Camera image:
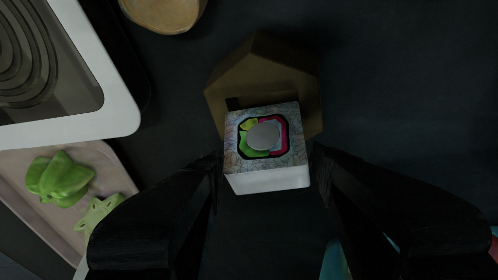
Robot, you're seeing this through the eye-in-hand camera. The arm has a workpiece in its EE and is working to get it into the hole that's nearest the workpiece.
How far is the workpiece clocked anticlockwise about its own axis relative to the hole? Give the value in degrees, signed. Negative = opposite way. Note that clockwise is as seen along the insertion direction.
-1.7
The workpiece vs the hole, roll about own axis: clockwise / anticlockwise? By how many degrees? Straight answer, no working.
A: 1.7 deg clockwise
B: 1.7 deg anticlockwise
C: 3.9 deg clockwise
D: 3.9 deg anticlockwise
A
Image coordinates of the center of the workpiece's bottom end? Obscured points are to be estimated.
(264, 119)
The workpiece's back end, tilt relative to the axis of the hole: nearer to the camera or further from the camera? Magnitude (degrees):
Further, 12.4 deg
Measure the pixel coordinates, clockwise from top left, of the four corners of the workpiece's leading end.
(225, 112), (298, 100), (301, 126), (235, 136)
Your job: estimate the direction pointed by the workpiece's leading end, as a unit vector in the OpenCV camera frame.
[-0.02, -0.81, 0.59]
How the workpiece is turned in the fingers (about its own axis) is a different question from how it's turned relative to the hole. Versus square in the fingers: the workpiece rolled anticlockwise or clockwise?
Anticlockwise
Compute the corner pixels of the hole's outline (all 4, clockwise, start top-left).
(224, 98), (297, 88), (302, 125), (235, 132)
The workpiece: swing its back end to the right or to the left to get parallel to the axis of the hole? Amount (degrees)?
Left, 10.2 deg
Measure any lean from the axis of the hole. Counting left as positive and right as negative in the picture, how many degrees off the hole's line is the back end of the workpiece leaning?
-10.2°
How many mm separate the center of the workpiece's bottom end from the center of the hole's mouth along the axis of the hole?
6.4 mm
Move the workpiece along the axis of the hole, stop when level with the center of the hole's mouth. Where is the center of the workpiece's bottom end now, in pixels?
(265, 112)
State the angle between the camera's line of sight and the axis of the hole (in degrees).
36.0 deg
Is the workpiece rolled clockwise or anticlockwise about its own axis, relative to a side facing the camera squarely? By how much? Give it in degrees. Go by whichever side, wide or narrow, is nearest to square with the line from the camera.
Anticlockwise, 7.5 deg
